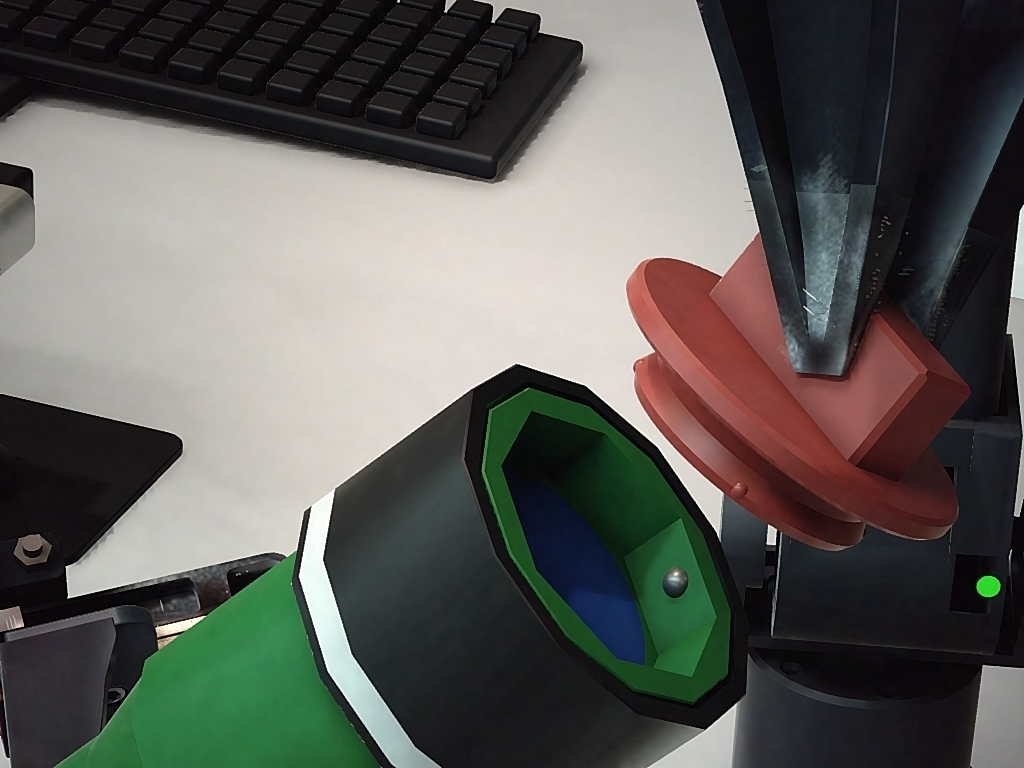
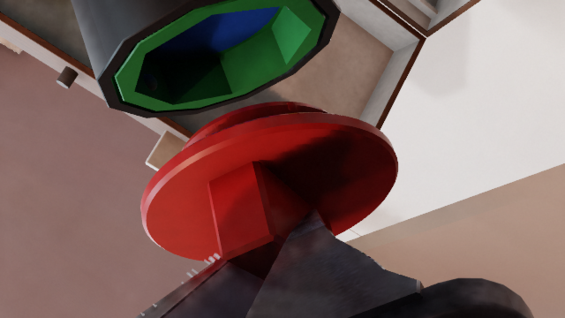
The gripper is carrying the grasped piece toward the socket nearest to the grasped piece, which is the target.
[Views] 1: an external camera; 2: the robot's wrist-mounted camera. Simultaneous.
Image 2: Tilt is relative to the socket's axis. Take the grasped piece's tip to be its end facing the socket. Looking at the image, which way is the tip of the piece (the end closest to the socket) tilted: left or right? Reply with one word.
right

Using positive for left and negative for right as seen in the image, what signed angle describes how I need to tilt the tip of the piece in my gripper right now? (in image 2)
5°

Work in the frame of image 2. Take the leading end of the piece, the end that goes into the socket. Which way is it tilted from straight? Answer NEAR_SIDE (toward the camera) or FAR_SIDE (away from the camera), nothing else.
FAR_SIDE

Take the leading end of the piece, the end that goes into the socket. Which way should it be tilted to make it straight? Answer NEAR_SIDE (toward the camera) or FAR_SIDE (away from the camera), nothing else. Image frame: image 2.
NEAR_SIDE

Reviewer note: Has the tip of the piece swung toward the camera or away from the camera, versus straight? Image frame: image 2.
The tip has swung 18° away from the camera.
